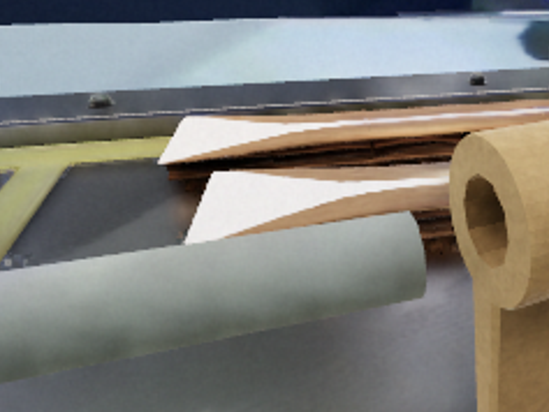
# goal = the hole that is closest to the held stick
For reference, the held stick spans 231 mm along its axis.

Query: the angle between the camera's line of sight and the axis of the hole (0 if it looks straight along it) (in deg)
66°
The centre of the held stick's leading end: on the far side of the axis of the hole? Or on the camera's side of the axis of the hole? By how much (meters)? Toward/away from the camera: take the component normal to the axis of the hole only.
Far side, 0.0074 m
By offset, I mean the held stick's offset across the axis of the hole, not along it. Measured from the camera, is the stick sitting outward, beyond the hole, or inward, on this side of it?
Outward
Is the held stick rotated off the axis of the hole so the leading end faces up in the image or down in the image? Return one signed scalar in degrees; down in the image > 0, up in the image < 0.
4
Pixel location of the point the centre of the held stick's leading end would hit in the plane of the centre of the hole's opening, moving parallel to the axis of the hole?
(468,241)
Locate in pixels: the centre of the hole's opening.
(484,221)
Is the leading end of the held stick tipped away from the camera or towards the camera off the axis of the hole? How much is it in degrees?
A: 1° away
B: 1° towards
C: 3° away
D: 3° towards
D
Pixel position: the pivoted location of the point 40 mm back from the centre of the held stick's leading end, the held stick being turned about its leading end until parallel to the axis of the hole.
(95,333)
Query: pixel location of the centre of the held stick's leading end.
(413,255)
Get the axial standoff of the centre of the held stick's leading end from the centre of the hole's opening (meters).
0.0090 m
